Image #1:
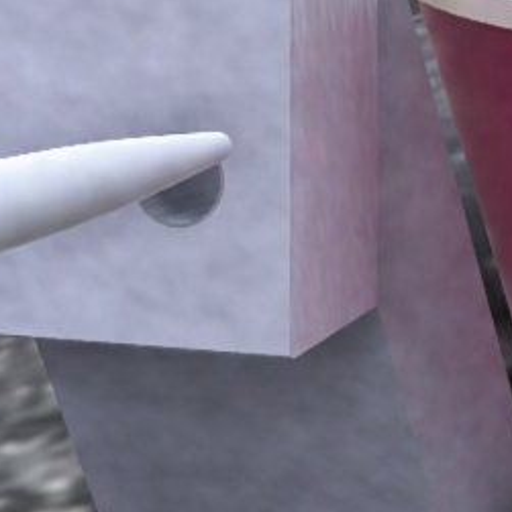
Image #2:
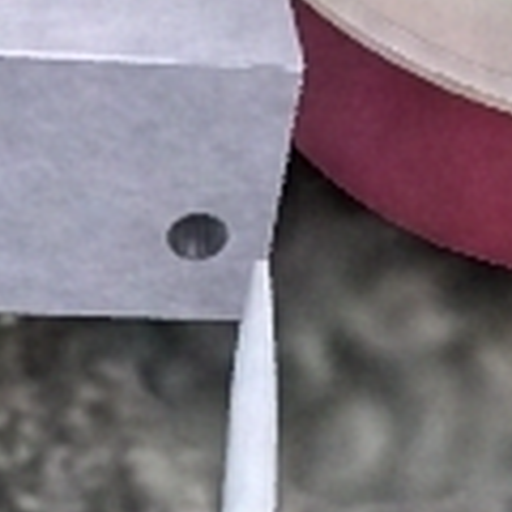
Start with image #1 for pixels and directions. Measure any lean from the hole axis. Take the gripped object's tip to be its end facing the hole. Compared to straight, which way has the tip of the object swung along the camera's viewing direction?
Toward the camera

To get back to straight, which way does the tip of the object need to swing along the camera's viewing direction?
Away from the camera

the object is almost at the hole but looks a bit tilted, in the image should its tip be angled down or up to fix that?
its tip should be angled down.

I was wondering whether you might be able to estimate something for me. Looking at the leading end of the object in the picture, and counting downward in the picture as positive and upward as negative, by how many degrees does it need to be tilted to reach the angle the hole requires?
+2.3°

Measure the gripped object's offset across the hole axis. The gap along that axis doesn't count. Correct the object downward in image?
Yes

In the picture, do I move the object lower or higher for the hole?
Move it lower in the picture.

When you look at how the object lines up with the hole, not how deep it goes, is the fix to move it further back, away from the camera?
Yes

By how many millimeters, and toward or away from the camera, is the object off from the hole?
7.4 mm toward the camera.

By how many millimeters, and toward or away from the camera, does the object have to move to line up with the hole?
7.4 mm away from the camera.
